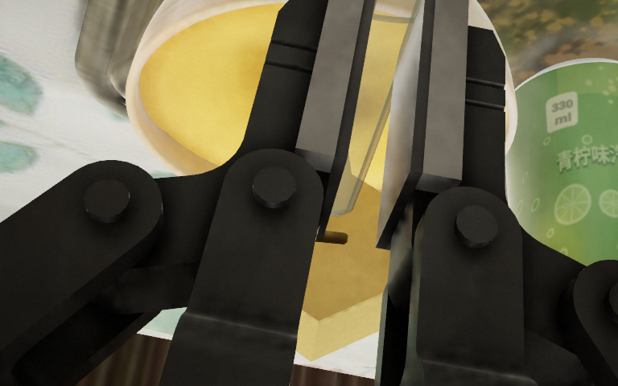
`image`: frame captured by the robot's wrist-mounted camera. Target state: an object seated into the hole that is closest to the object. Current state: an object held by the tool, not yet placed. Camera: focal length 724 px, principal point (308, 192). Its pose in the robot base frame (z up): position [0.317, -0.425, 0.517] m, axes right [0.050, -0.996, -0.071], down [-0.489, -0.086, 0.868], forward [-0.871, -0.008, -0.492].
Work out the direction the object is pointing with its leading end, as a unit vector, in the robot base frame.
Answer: [-1.00, 0.07, -0.03]
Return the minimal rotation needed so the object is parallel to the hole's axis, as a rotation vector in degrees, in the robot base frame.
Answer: [0, 2, 4]
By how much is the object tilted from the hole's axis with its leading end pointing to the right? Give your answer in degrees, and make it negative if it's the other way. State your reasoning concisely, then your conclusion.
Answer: Leading end at (327, 214)
50 mm back along its center line: (365, 98)
If it were straight, that would be at (347, 90)
The difference has a component of 19.1 px to the right
At about 5.39 px/mm, that's 19.1 / 5.39 = 3.5 mm
Its tail end leans asin(3.5 / 50) = 4° that way, so its leading end points to the left
So: -4
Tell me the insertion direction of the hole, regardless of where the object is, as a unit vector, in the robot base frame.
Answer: [-1.00, 0.00, 0.00]
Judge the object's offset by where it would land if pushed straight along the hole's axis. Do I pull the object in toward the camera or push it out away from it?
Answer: Push it out away from the camera, 1.6 mm.
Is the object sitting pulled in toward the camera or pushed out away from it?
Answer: Pulled in toward the camera, 1.6 mm.
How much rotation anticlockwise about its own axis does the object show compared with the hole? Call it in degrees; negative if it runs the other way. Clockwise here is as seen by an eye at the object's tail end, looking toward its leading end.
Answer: 4
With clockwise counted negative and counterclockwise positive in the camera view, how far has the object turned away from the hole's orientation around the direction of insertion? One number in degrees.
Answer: +4°
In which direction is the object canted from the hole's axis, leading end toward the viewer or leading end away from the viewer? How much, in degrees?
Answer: 1° away
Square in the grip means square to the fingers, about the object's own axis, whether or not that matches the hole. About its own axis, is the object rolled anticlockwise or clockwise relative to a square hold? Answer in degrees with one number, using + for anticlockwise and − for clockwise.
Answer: 8
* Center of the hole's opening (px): (325, 236)
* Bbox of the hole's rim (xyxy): [302, 229, 348, 244]
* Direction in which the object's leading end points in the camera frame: [-0.12, 0.46, 0.88]
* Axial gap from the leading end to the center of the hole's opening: 15.6 mm
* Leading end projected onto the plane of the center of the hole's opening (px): (323, 241)
